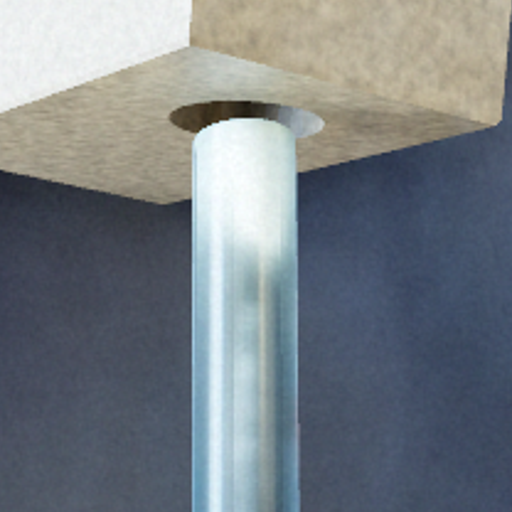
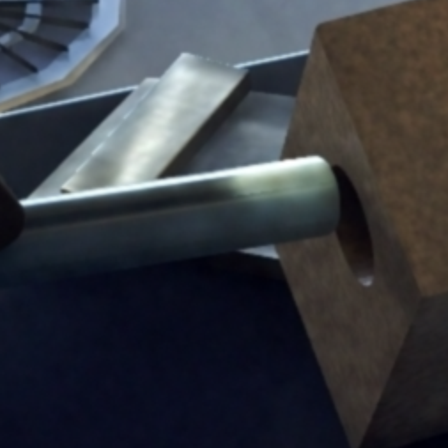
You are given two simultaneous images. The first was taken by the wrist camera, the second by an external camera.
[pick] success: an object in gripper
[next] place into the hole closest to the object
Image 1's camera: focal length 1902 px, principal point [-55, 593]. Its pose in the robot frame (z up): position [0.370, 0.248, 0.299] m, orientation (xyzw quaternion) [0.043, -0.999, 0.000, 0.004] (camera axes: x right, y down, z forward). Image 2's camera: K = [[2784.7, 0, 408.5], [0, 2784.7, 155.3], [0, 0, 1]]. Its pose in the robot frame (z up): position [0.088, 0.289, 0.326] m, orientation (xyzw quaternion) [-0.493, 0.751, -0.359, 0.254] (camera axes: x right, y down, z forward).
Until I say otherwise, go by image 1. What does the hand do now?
Swing the object's rear end 5° left and 10° to the far side, pivoting on its leading end. Move the object 5 mm to the far side. Then slide it straight in.
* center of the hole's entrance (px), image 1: [245, 121]
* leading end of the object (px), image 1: [244, 138]
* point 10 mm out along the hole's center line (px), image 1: [237, 219]
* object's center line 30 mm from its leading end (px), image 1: [245, 431]
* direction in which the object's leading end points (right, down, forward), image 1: [0.03, -0.98, 0.19]
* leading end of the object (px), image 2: [324, 195]
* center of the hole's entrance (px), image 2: [350, 225]
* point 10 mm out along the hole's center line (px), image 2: [275, 246]
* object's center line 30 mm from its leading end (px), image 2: [97, 231]
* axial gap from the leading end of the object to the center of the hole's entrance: 3 mm
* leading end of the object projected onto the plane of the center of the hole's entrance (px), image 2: [346, 189]
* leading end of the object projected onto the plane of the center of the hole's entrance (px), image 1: [246, 107]
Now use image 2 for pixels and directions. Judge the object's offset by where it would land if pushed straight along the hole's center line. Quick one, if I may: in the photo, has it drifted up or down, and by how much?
Up, 4 mm
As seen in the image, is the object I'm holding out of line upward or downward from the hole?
upward
